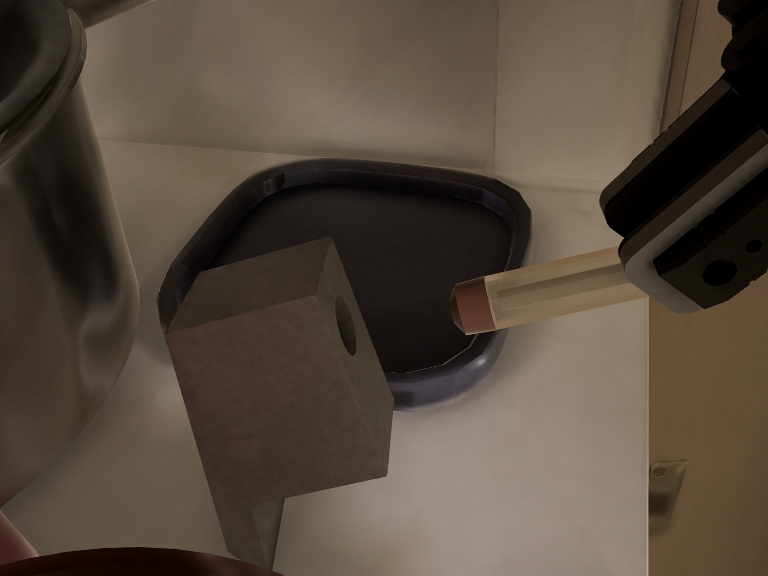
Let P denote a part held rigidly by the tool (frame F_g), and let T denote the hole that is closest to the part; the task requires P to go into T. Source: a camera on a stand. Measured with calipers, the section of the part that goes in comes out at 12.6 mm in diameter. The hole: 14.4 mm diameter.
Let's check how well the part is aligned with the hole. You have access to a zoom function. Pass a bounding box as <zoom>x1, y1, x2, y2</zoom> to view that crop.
<zoom>300, 150, 720, 570</zoom>
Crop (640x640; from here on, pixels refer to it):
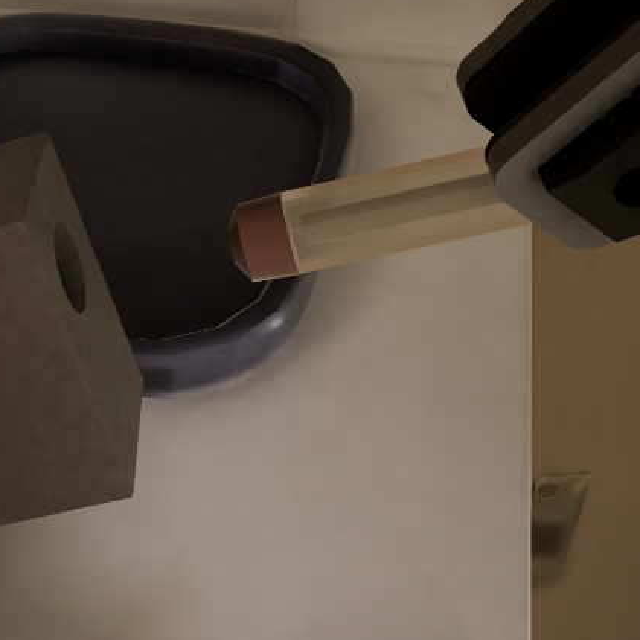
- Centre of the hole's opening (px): (70, 267)

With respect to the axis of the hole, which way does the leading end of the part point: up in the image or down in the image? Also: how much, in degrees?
1° up
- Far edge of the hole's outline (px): (81, 265)
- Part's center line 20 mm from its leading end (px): (362, 216)
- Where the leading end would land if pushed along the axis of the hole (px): (76, 284)

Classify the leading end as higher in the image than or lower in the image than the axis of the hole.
Lower

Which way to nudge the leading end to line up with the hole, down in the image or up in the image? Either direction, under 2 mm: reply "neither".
Up

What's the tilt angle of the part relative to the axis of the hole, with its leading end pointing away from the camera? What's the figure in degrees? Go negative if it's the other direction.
-2
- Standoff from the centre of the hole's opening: 25 mm
